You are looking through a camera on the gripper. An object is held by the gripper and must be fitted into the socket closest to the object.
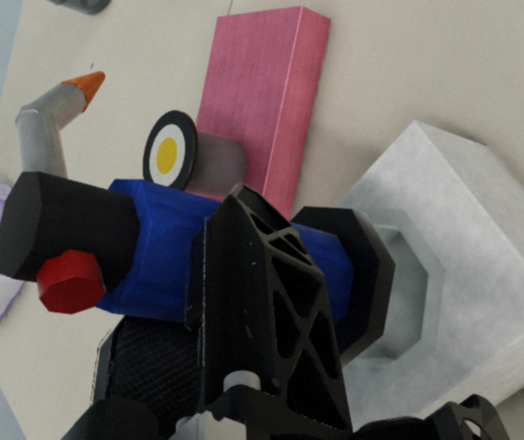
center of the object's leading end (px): (327, 287)
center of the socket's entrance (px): (363, 294)
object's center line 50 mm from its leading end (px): (191, 259)
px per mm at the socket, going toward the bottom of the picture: 3.0
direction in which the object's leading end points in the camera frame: [0.76, 0.21, 0.61]
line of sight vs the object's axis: 43 degrees

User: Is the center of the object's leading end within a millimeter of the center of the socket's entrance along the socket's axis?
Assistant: no
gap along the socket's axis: 30 mm
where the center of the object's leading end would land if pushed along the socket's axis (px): (389, 292)

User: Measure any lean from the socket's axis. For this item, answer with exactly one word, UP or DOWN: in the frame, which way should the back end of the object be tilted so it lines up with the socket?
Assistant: DOWN

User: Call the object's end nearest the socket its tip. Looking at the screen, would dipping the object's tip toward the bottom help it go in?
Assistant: No

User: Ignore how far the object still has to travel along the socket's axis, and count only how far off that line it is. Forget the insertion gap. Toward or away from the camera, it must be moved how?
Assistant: Away from the camera

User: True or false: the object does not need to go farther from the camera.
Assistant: False
